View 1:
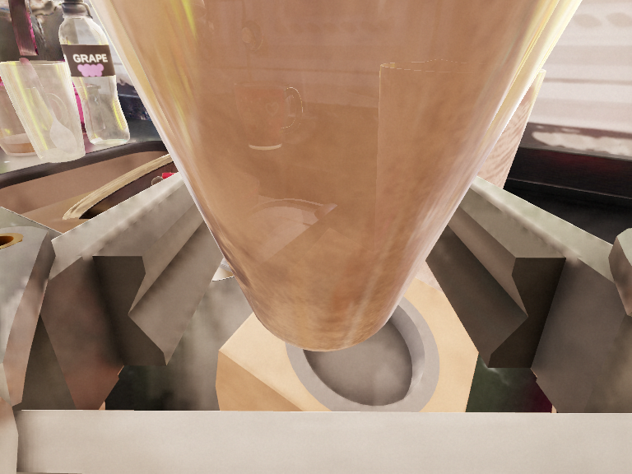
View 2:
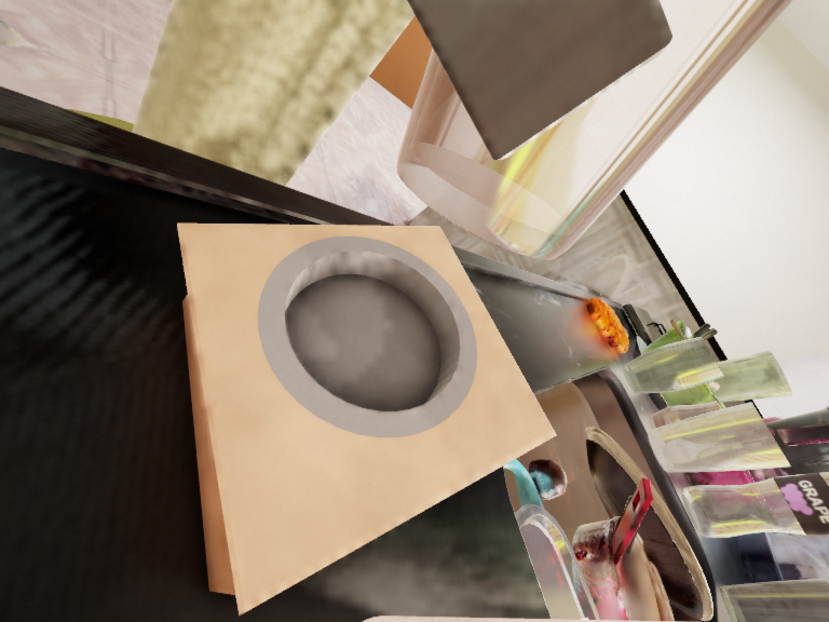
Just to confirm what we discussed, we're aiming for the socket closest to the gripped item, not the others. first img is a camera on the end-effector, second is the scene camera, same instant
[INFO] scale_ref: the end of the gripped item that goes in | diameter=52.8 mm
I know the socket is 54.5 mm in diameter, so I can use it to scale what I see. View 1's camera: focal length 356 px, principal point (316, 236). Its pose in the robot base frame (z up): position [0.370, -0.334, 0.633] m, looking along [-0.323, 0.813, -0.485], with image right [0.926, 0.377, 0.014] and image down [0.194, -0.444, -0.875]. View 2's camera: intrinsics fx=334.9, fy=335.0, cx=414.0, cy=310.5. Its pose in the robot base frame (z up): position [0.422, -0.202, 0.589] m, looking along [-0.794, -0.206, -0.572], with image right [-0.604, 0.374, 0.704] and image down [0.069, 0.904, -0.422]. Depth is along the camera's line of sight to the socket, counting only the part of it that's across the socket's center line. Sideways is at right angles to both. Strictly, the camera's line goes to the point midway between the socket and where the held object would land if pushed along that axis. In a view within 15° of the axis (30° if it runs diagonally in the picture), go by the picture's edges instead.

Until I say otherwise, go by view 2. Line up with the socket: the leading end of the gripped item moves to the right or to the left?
Left
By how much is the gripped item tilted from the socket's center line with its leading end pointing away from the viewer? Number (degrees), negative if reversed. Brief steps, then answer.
If it were straight, the gripped item would be seen about 62° from end-on
It's seen about 76° from end-on
Its back end leans 76 - 62 = 14° away from the viewer, so its leading end points toward the viewer
Final answer: -14
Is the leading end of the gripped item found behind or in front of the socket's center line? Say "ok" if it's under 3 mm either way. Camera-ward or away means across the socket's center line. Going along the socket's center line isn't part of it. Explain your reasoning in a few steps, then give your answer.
View 2: leading end at (479, 208), socket at (381, 320)
View 1: leading end at (322, 279), socket at (363, 338)
Let g be the gap along the axis, d the offset away from view 2's camera, and s the offset to the right in view 2
s ≈ 4.2 mm
In view 2 it looks 40.9 mm out along the axis: 0.61 g + 0.79 d - 0.03 s = 40.9
In view 1 it looks 8.0 mm out along the axis: 0.58 g - 0.54 d + 0.6 s = 8.0
Solving: g = 33.6 mm, d = 26.0 mm
Final answer: Behind
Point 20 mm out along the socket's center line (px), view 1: (380, 312)
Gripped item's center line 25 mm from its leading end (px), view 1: (323, 237)
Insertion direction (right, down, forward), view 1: [-0.23, 0.69, 0.69]
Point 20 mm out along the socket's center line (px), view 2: (407, 281)
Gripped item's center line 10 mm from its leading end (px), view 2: (498, 174)
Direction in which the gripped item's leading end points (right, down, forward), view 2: [-0.40, 0.73, 0.55]
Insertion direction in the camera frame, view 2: [-0.41, 0.53, 0.74]
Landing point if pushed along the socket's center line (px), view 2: (425, 280)
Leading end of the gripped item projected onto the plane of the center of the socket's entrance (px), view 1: (302, 329)
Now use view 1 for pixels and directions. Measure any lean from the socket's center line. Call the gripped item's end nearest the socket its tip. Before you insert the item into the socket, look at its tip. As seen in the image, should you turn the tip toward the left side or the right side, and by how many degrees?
The left side, 8 degrees
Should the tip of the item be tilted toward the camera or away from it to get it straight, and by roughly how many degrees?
Toward the camera, 14°
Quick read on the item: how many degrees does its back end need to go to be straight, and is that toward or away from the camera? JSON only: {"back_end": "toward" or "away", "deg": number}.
{"back_end": "away", "deg": 14}
